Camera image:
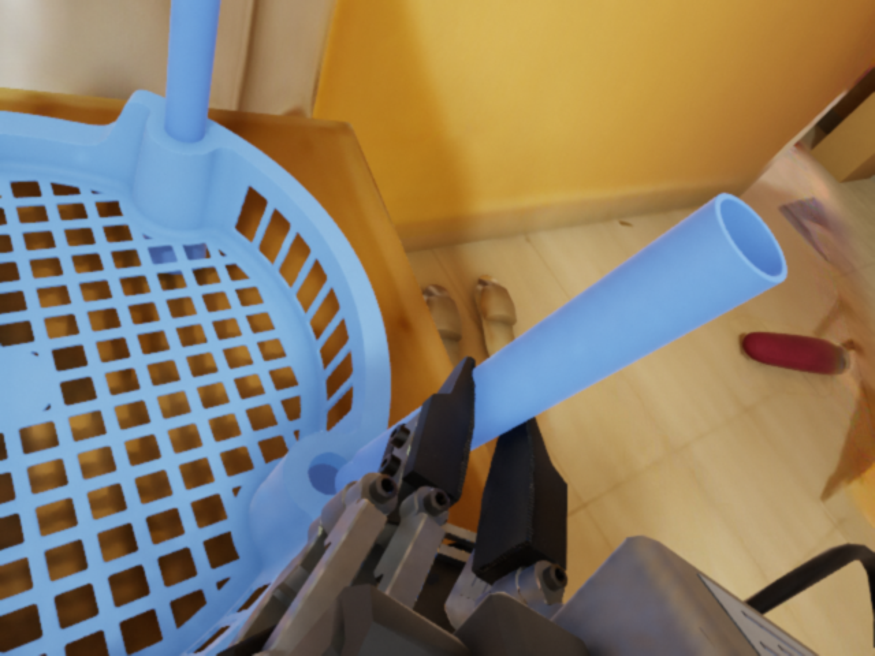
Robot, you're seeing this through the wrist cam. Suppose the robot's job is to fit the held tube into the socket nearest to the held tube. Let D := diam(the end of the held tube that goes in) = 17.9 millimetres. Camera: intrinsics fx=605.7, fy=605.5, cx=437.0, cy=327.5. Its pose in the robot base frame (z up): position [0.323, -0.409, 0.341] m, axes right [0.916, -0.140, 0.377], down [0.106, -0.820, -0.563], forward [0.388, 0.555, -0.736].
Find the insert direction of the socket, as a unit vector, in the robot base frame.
[0.00, 0.00, -1.00]
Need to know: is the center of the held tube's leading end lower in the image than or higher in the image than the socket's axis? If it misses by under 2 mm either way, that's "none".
Lower
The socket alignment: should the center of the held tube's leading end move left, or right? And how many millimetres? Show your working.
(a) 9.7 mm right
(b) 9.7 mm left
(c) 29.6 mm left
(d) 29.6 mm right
Bottom at [353, 485], socket at [330, 473]
Gap along the axis ≈ 2.9 mm
Pushed straight in, it lands at [351, 487]
Its miss has a component of 22.9 px right
Scale that way ≈ 2.35 px/mm
Offset = 22.9 / 2.35 = 9.7 mm
Answer: b
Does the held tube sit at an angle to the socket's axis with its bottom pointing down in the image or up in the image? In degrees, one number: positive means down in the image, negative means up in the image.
-4
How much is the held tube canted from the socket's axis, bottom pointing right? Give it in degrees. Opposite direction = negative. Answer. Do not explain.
-10
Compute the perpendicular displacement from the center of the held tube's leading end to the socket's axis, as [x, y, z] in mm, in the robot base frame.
[-8.9, 6.2, 0.0]
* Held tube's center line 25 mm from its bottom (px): [381, 467]
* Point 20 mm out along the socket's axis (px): [342, 453]
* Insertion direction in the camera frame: [-0.38, 0.56, 0.74]
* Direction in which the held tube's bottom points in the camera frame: [-0.53, 0.45, 0.72]
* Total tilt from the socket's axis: 11°
